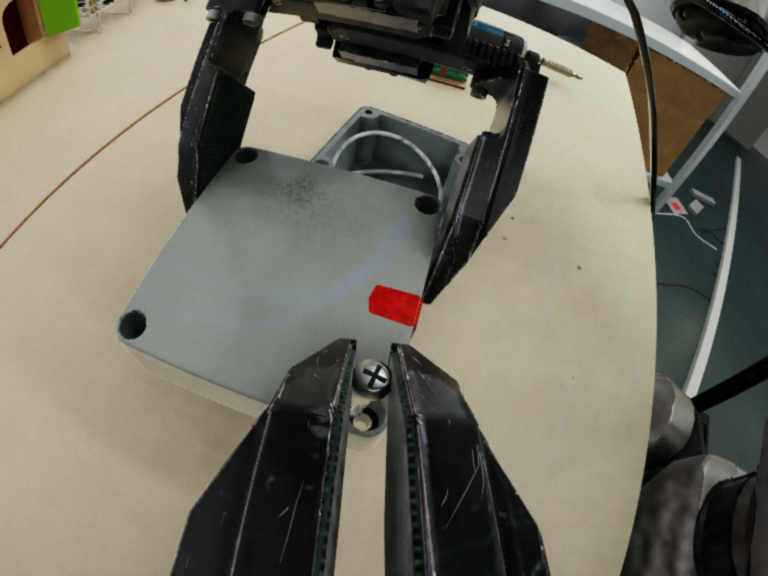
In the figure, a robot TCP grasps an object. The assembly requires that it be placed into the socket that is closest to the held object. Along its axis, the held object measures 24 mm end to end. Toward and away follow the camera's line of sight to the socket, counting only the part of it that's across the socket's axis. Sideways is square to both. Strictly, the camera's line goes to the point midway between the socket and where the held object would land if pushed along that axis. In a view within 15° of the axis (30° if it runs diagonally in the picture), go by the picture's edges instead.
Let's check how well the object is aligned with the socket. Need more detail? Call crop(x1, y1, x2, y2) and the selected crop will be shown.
crop(300, 320, 430, 450)
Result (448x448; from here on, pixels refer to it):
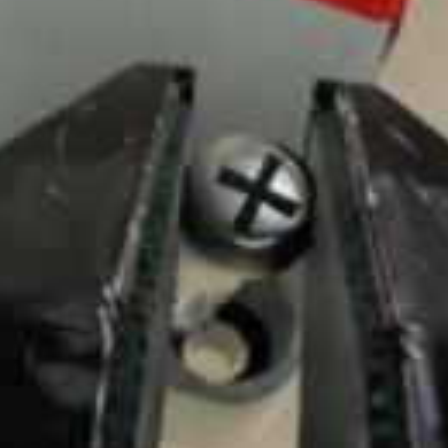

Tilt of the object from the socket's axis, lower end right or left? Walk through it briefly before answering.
Lower end at (177, 307)
20 mm back along its center line: (241, 216)
If it were straight, that would be at (213, 207)
The difference has a component of 29.1 px right
At about 19.82 px/mm, that's 29.1 / 19.82 = 1.5 mm
Its back end leans asin(1.5 / 20) = 4° that way, so its lower end points left
Answer: left

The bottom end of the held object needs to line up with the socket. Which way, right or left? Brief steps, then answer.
Lower end at (177, 307), socket at (228, 320)
Gap along the axis ≈ 1.6 mm
Pushed straight in, it lands at (175, 313)
Its miss has a component of 51.8 px left
Scale that way ≈ 15.42 px/mm
Offset = 51.8 / 15.42 = 3.4 mm
Answer: right
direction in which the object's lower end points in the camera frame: [-0.23, 0.50, 0.83]
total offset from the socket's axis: 3.5 mm
